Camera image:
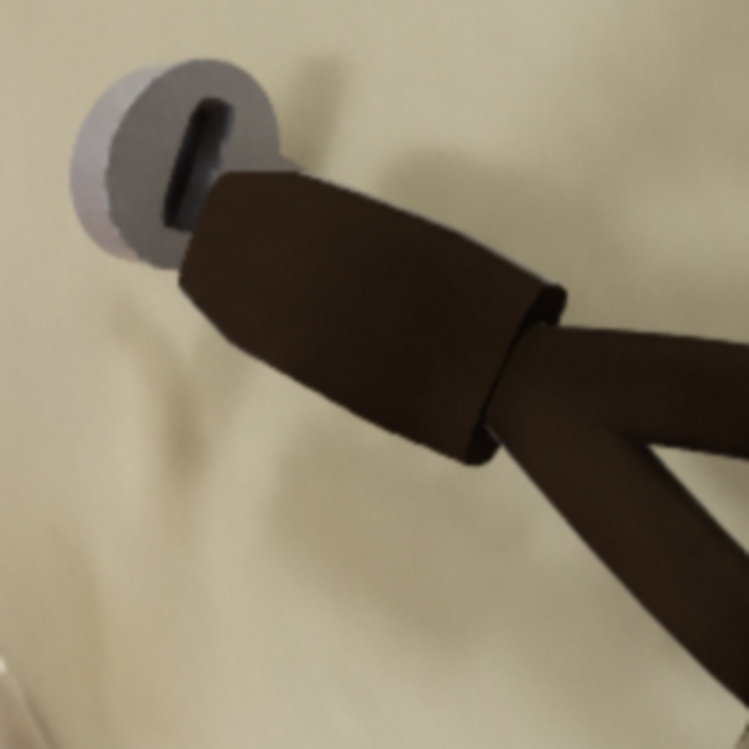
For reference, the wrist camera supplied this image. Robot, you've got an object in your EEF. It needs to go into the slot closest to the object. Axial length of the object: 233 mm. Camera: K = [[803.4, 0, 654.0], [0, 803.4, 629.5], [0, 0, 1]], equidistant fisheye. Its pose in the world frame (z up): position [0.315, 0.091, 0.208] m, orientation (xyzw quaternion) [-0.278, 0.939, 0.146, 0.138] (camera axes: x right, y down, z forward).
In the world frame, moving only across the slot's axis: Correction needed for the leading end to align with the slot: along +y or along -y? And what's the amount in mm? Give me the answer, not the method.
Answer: -y, 16.4 mm
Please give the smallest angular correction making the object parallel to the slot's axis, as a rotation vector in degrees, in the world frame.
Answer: [-1, 4, 7]
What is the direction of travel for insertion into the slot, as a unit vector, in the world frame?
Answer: [0.98, 0.19, 0.00]
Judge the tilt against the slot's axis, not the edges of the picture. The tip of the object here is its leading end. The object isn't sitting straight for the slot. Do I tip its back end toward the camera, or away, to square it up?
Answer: Toward
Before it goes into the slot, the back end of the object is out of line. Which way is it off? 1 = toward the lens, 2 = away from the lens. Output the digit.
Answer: 2
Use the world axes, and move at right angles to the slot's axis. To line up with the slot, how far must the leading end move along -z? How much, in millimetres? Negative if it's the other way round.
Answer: +10.5
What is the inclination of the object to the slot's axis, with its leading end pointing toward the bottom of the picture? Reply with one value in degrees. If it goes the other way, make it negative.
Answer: -7.1
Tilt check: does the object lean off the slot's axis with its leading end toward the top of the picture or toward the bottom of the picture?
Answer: up
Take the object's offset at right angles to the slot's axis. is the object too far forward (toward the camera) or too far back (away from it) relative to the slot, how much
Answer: too far forward, 12.0 mm
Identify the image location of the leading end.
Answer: (215, 235)
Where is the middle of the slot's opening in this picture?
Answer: (198, 165)
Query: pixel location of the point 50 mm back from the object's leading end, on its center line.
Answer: (381, 302)
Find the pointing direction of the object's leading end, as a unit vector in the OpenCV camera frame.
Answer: [-0.87, -0.48, 0.13]
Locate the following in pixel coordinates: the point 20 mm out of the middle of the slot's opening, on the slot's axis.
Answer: (246, 168)
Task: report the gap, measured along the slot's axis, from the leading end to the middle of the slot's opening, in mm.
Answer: 29.5 mm
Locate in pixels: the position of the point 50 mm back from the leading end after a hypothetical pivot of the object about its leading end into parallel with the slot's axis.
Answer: (379, 268)
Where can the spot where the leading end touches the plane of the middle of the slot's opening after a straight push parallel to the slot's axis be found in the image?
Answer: (146, 223)
